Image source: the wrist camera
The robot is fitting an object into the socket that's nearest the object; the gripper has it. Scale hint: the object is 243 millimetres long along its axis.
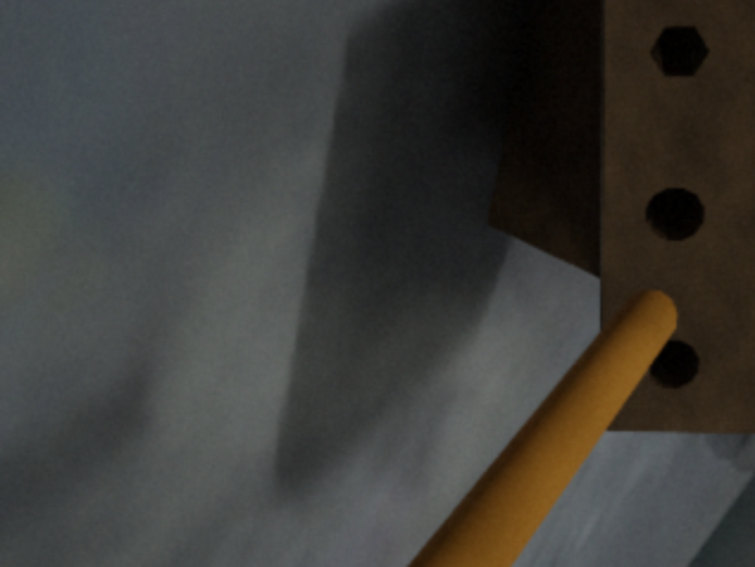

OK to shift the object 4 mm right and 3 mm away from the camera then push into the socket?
Not yet. Tilt the object's back end 16° right and 6° away from the camera, pivoting on its leading end. Then make that move, and push it straight in.
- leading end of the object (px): [653, 310]
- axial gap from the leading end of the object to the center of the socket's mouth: 35 mm
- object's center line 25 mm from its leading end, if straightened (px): [661, 419]
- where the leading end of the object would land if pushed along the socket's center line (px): [645, 196]
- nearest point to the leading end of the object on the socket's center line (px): [687, 331]
